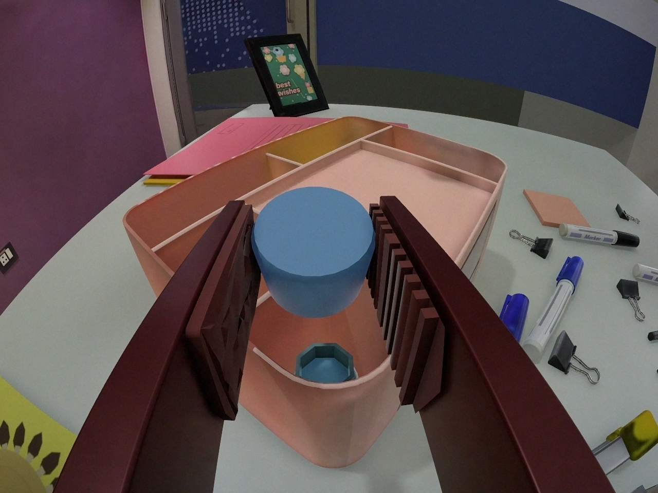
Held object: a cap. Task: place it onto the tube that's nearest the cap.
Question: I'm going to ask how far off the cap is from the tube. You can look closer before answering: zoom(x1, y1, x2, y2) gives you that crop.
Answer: zoom(140, 120, 470, 450)
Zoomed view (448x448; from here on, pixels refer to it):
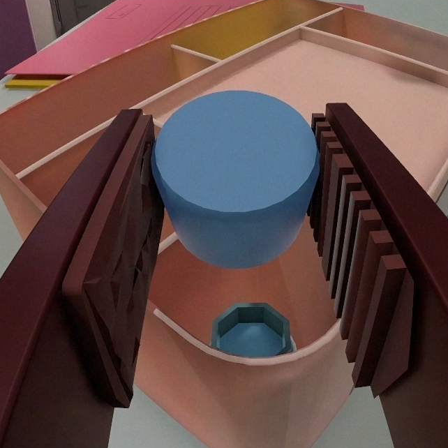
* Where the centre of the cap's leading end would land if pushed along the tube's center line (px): (242,307)
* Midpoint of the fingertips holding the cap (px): (235,163)
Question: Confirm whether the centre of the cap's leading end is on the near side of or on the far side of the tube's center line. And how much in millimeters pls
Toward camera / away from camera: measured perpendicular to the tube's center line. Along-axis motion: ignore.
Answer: Far side, 8.2 mm
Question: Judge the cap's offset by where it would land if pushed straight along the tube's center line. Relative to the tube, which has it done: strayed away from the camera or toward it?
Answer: away
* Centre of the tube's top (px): (250,334)
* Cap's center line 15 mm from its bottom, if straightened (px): (234,153)
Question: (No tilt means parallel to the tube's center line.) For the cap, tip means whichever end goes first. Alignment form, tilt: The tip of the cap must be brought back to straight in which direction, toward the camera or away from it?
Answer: The tip must be brought back 13° toward the camera.
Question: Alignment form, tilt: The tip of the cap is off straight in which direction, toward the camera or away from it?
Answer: The tip is off straight by 13° away from the camera.
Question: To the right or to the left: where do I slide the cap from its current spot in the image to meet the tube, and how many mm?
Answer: To the right, 1.8 mm
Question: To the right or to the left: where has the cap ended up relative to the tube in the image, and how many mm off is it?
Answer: To the left, 1.8 mm
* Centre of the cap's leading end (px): (237,214)
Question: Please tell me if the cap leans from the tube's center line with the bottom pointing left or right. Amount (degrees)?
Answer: Left, 1 degree
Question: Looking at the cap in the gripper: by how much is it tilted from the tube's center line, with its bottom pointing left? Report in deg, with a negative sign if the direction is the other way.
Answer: +1
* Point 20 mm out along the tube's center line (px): (249,288)
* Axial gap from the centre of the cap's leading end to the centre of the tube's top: 33.9 mm
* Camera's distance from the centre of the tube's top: 10.7 cm
